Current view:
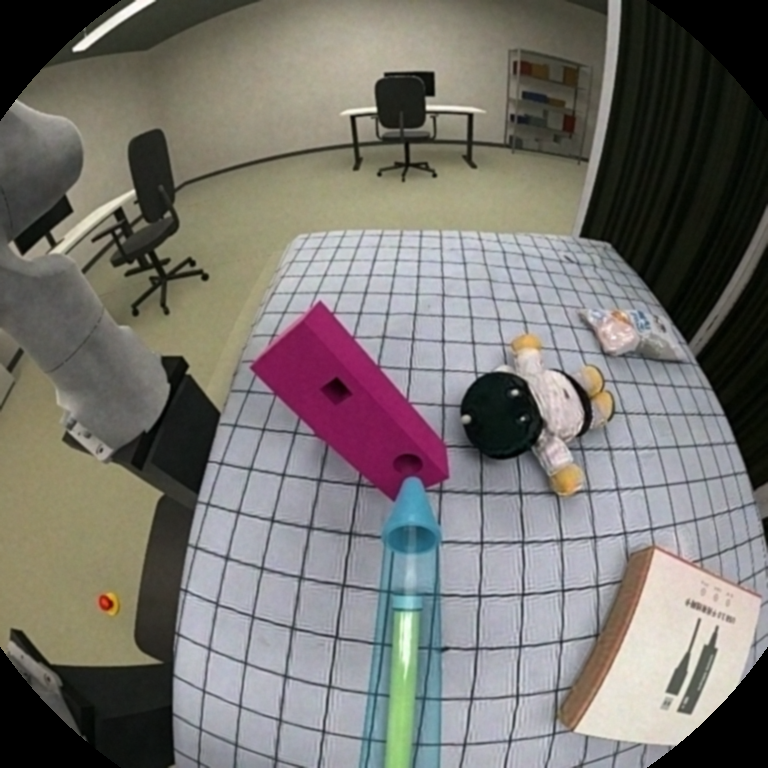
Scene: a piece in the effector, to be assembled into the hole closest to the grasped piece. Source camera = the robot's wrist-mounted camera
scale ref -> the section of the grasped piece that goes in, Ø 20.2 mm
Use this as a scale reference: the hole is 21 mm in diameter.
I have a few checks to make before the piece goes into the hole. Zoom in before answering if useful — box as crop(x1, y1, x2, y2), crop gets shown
crop(320, 420, 510, 610)
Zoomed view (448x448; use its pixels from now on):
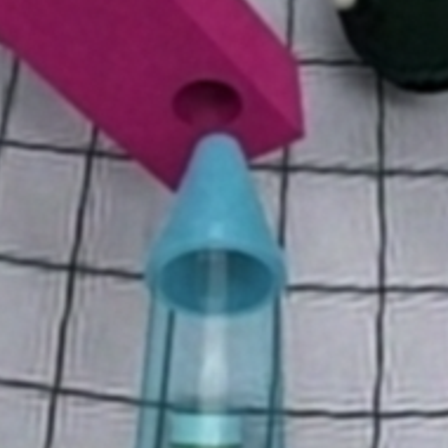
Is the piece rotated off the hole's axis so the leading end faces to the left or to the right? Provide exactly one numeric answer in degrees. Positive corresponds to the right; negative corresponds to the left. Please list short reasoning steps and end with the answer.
Leading end at (218, 147)
50 mm back along its center line: (215, 296)
If it were straight, that would be at (214, 306)
The difference has a component of 0.4 px to the right
At about 4.42 px/mm, that's 0.4 / 4.42 = 0.1 mm
Its rear end leans asin(0.1 / 50) = 0° that way
Answer: 0
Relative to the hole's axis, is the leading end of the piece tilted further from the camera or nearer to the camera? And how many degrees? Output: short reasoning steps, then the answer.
If it were straight, the piece would be seen about 49° from end-on
It's seen about 44° from end-on
Its rear end leans 49 - 44 = 5° nearer to the camera, so its leading end points further from the camera
Answer: further, 5°
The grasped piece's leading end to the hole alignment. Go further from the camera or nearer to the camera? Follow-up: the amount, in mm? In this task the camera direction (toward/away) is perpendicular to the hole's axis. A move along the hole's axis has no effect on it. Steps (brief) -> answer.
Leading end at (218, 147), hole at (207, 105)
Gap along the axis ≈ 19.4 mm
Pushed straight in, it lands at (218, 97)
Its miss has a component of 8.3 px nearer to the camera
Scale that way ≈ 2.36 px/mm
Offset = 8.3 / 2.36 = 3.5 mm
Answer: further, 3.5 mm
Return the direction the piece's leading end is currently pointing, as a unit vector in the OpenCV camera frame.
[0.08, -0.44, 0.89]
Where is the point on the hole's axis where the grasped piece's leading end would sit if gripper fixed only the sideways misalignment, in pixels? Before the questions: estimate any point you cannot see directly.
(205, 155)
